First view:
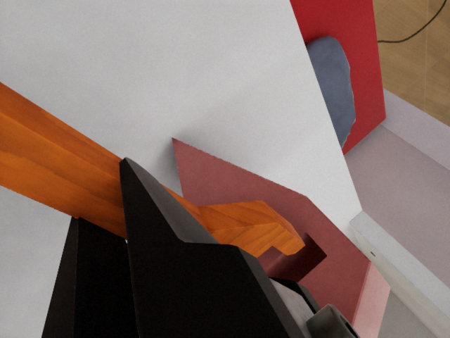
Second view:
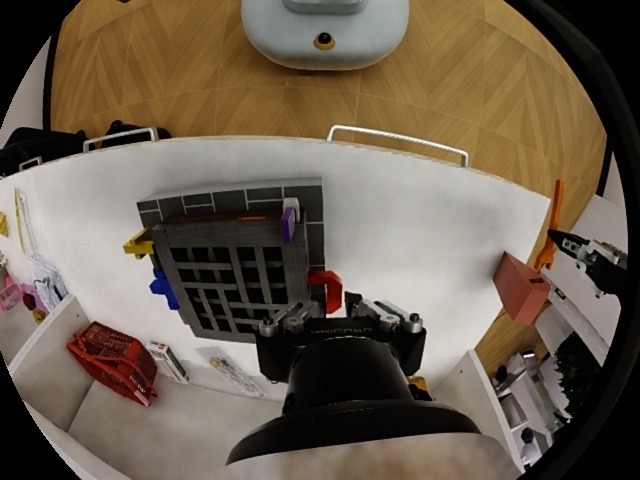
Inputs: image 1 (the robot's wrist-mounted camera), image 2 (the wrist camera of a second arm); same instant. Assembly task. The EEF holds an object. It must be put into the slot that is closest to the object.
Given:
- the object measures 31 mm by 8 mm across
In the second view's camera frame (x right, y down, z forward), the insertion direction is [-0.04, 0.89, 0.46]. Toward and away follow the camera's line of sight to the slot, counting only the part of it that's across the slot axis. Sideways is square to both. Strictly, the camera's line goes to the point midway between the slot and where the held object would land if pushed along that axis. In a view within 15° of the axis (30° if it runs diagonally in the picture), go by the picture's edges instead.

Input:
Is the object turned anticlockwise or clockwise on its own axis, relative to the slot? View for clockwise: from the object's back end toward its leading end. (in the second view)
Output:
Clockwise
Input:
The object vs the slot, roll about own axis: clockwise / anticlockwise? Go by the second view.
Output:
Clockwise
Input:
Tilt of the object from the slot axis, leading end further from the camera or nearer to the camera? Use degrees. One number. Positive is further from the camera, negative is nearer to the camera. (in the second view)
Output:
-2.9
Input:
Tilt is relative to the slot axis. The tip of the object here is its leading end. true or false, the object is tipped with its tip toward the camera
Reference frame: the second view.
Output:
true
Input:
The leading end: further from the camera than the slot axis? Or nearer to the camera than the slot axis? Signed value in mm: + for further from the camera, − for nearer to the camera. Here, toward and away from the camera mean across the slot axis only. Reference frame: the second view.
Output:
-0.1
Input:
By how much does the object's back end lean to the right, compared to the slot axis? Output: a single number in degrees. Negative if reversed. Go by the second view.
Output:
-8.5
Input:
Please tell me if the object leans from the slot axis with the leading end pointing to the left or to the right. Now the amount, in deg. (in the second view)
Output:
Right, 8.5°
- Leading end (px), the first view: [254, 269]
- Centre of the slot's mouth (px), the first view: [277, 278]
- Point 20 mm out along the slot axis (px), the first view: [250, 267]
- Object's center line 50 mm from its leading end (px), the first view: [108, 191]
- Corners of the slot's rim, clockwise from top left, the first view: [230, 300], [305, 231], [327, 255], [247, 327]
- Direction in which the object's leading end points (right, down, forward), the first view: [0.57, 0.47, 0.68]
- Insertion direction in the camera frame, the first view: [0.47, 0.40, 0.78]
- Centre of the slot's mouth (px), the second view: [536, 280]
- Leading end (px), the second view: [542, 269]
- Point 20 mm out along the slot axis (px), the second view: [542, 267]
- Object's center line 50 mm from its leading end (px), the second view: [552, 231]
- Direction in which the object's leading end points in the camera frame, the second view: [-0.01, 0.95, 0.32]
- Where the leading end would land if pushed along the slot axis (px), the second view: [536, 280]
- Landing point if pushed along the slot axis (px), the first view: [277, 279]
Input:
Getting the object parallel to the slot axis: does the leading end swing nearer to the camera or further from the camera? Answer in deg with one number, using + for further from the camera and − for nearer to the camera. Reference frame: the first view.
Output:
8.6
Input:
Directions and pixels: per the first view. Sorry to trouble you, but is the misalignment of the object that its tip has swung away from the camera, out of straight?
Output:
No
